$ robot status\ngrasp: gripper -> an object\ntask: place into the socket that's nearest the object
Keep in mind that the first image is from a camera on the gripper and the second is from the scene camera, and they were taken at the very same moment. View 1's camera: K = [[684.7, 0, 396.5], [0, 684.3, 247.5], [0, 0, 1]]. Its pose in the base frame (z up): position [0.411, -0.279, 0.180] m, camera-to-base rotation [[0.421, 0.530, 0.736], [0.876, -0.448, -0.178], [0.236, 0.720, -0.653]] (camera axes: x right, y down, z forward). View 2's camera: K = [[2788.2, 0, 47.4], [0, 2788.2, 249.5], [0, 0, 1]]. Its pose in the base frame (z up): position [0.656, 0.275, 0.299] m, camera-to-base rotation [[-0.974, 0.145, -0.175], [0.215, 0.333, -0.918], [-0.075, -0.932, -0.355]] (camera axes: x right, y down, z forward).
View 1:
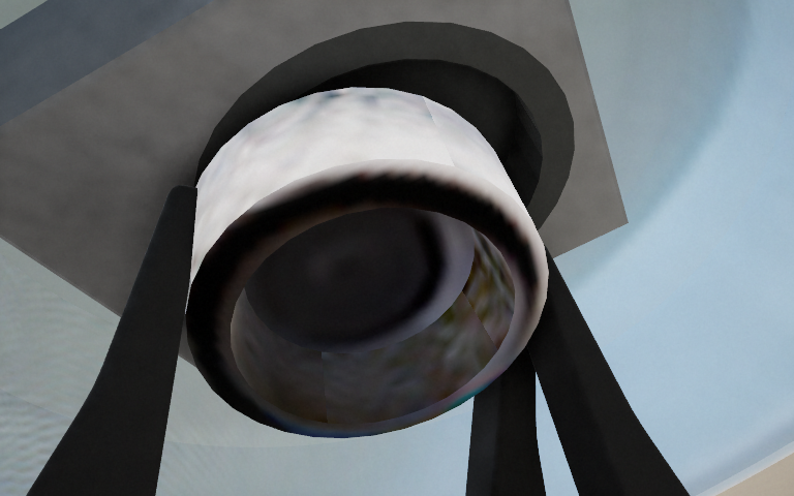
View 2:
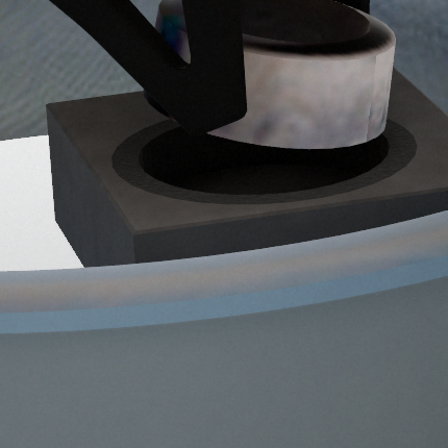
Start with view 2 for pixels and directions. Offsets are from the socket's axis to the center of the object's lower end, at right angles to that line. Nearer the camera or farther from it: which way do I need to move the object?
Nearer the camera.
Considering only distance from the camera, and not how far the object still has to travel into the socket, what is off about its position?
It is too far from the camera
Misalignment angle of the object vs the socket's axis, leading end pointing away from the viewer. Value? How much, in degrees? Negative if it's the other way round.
0
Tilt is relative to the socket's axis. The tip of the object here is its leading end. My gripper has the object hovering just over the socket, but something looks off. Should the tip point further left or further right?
Further right.
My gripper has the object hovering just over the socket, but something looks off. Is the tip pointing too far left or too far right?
Too far left.
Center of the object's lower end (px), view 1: (354, 241)
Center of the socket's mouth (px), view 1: (392, 198)
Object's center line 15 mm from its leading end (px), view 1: (369, 297)
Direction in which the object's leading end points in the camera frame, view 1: [-0.20, -0.59, 0.79]
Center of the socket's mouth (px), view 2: (263, 151)
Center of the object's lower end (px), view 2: (264, 105)
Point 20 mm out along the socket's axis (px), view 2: (258, 66)
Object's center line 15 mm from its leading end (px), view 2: (273, 42)
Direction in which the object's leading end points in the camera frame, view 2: [-0.12, 0.92, 0.37]
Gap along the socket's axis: 8.0 mm
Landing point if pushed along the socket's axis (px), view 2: (265, 139)
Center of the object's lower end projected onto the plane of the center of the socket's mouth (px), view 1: (345, 209)
